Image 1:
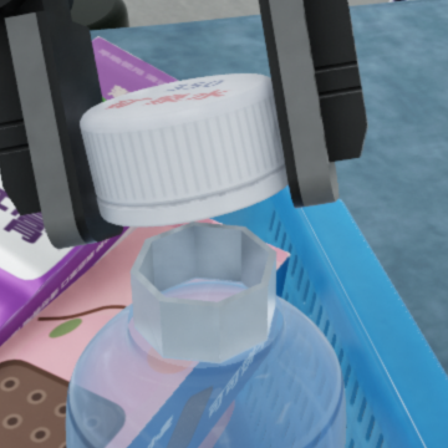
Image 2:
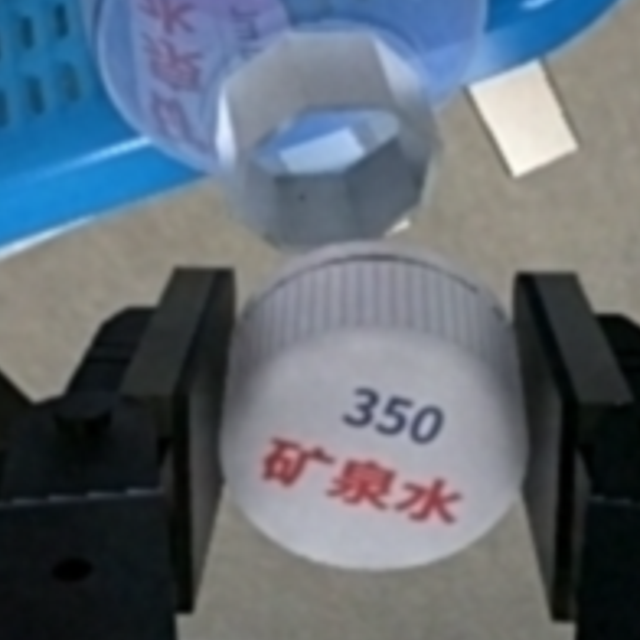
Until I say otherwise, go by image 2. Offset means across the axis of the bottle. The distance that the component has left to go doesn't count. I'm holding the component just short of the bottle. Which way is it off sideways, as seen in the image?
Left.
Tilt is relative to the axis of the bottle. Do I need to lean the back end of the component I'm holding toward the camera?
No.
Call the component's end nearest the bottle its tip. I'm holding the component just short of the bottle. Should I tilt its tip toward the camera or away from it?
Toward the camera.
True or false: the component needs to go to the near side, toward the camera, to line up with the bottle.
True
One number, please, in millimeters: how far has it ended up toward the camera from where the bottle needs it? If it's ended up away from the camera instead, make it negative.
-8.3 mm
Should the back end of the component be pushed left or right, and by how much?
Right, 9°
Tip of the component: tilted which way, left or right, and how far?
9° to the right
